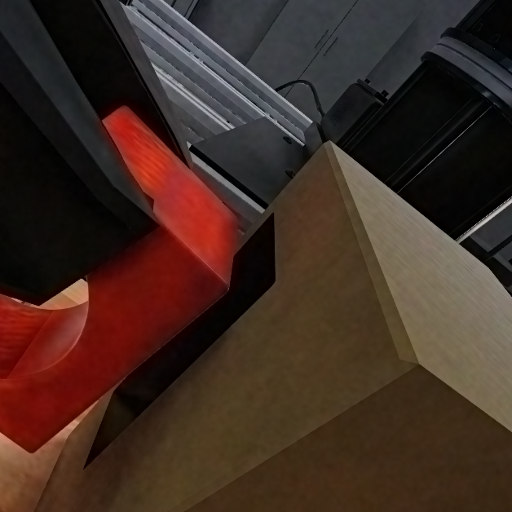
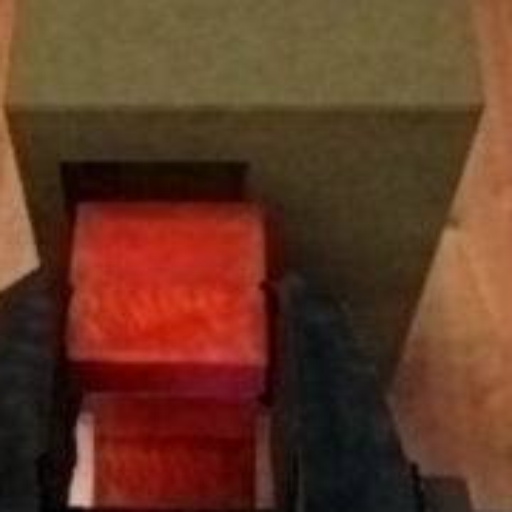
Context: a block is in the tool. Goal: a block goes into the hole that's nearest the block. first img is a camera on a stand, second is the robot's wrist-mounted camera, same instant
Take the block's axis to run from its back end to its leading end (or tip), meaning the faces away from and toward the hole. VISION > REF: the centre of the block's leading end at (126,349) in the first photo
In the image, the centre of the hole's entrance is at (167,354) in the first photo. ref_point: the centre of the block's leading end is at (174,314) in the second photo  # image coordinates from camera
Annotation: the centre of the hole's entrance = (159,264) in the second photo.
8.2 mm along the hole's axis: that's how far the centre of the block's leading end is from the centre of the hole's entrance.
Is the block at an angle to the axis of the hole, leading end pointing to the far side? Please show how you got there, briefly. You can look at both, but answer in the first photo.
If it were straight, the block would be seen about 81° from end-on
It's seen about 77° from end-on
Its back end leans 81 - 77 = 4° to the near side, so its leading end points to the far side
Final answer: yes

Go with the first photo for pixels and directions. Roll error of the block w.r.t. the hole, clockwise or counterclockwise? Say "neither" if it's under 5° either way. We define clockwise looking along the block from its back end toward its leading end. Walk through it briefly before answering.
Across its leading end, its midline runs from (52,415) to (237,250)
Matched to the hole, that would run from (52,414) to (237,250)
So it's rolled about 0°
Final answer: neither

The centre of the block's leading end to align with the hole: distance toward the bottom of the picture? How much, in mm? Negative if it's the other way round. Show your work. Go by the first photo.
Leading end at (126,349), hole at (167,354)
Gap along the axis ≈ 8.2 mm
Pushed straight in, it lands at (157,370)
Its miss has a component of 18.8 px toward the bottom of the picture
Scale that way ≈ 4.71 px/mm
Offset = 18.8 / 4.71 = 4.0 mm
Final answer: -4.0

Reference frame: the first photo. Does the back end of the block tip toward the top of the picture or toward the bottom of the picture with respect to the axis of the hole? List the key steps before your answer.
Leading end at (126,349)
10 mm back along its center line: (89,319)
If it were straight, that would be at (86,323)
The difference has a component of 5.2 px toward the top of the picture
At about 4.86 px/mm, that's 5.2 / 4.86 = 1.1 mm
Its back end leans asin(1.1 / 10) = 6° that way, so its leading end points toward the bottom of the picture
Final answer: up
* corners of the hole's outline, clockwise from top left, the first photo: (274,211), (275,282), (82,470), (113,391)
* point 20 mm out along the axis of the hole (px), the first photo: (89,302)
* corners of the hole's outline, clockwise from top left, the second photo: (57,161), (251,161), (239,345), (90,344)
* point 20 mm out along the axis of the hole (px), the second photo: (156,367)
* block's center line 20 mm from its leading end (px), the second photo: (171,413)
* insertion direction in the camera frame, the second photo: [0.03, -0.86, 0.51]
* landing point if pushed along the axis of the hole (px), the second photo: (175,273)

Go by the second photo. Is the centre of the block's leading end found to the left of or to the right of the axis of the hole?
right

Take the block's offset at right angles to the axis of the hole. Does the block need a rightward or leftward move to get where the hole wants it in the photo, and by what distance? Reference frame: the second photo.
Leftward, 2.8 mm
